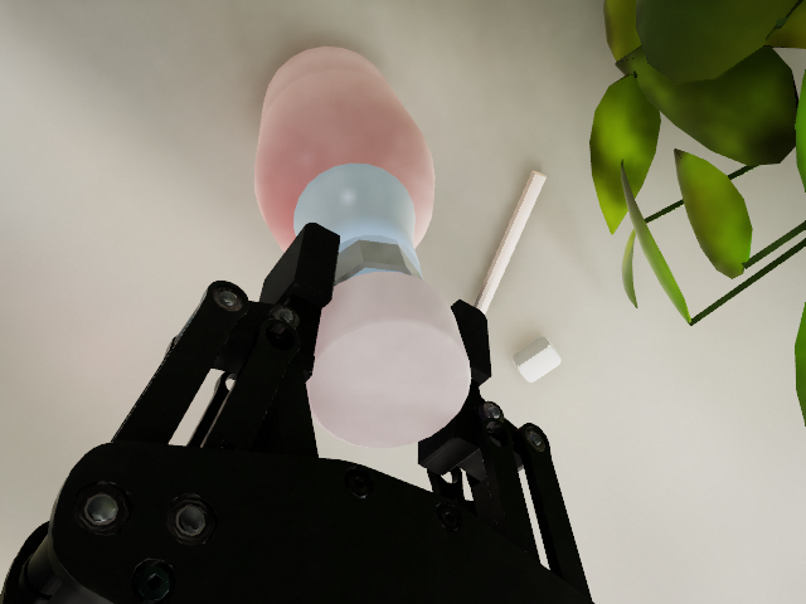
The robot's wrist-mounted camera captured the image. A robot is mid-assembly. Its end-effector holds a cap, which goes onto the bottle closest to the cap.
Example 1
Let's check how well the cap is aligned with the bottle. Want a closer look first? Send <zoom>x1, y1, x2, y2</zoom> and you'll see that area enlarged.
<zoom>220, 110, 540, 430</zoom>
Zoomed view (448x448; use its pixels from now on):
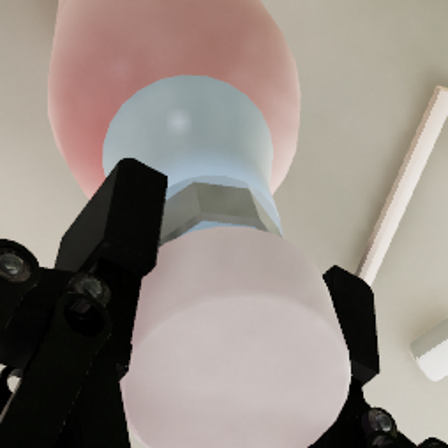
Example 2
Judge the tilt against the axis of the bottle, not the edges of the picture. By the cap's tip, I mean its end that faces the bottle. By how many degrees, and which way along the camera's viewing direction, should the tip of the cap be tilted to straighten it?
4° away from the camera
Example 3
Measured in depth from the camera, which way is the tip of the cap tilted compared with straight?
Toward the camera
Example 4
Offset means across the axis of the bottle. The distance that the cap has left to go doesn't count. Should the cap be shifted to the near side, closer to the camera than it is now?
No
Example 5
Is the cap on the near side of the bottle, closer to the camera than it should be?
Yes
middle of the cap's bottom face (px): [224, 319]
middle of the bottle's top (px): [217, 279]
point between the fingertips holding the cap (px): [221, 271]
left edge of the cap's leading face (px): [119, 342]
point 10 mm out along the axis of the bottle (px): [225, 309]
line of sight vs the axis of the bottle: 28°
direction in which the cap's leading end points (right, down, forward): [-0.12, -0.52, 0.85]
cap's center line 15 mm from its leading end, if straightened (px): [238, 377]
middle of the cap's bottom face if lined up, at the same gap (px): [234, 349]
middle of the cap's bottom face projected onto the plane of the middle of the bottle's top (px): [208, 252]
